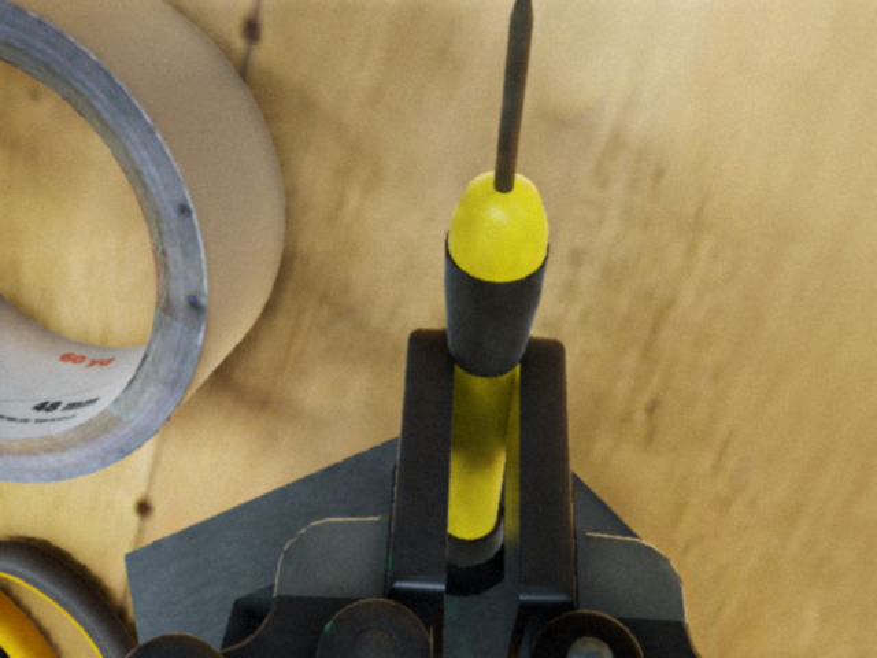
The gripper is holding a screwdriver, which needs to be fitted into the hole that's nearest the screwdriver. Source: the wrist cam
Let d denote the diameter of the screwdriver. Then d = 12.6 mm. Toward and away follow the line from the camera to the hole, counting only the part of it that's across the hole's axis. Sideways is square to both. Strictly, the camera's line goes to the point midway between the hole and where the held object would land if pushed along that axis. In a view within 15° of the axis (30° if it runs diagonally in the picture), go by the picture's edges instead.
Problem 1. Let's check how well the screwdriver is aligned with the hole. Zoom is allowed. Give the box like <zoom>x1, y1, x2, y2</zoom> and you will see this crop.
<zoom>320, 348, 630, 658</zoom>
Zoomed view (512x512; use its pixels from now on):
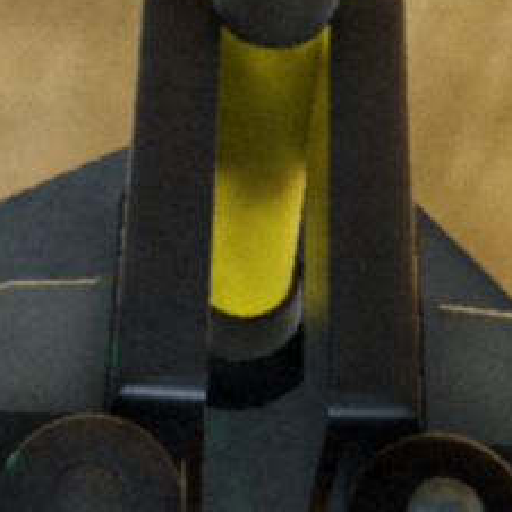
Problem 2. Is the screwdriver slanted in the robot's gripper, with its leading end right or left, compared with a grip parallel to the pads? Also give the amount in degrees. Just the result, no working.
Left, 1°
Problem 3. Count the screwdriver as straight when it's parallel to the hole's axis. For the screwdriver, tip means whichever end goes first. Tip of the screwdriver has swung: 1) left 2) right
1
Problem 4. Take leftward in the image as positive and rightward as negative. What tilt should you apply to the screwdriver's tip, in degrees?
-13°
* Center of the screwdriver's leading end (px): [239, 311]
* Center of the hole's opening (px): [240, 324]
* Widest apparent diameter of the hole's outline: 179 px
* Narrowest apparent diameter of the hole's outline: 162 px
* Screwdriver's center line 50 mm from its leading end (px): [269, 37]
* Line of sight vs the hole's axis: 26°
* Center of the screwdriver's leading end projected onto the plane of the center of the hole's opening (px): [245, 323]
